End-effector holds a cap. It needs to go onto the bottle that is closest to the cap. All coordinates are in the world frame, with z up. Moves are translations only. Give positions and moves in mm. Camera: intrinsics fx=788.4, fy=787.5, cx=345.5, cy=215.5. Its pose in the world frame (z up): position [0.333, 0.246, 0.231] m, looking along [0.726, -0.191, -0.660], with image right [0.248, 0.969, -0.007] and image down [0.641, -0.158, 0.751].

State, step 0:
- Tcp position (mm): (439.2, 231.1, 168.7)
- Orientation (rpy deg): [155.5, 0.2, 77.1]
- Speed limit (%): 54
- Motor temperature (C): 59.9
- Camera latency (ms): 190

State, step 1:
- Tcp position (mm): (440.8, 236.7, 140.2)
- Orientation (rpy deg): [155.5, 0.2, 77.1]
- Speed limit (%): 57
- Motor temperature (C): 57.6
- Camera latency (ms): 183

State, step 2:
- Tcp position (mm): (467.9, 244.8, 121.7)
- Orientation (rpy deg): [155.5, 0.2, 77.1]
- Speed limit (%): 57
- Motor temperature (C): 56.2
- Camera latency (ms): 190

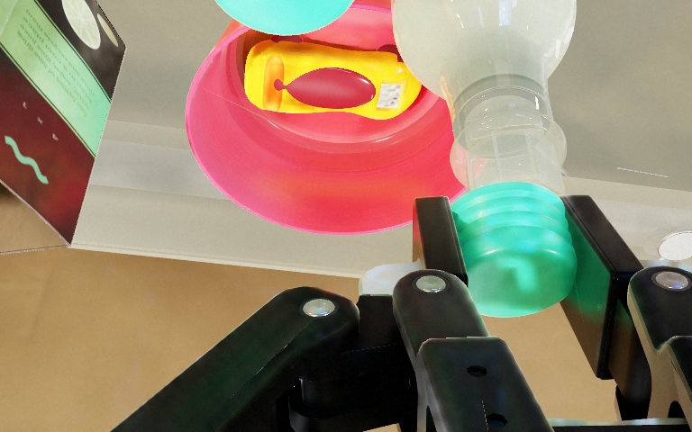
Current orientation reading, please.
[155.5, 0.2, 77.1]

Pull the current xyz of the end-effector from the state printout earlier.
(467.9, 244.8, 121.7)

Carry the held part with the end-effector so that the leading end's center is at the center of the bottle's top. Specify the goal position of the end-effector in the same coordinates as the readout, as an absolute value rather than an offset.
(467.4, 248.2, 119.4)
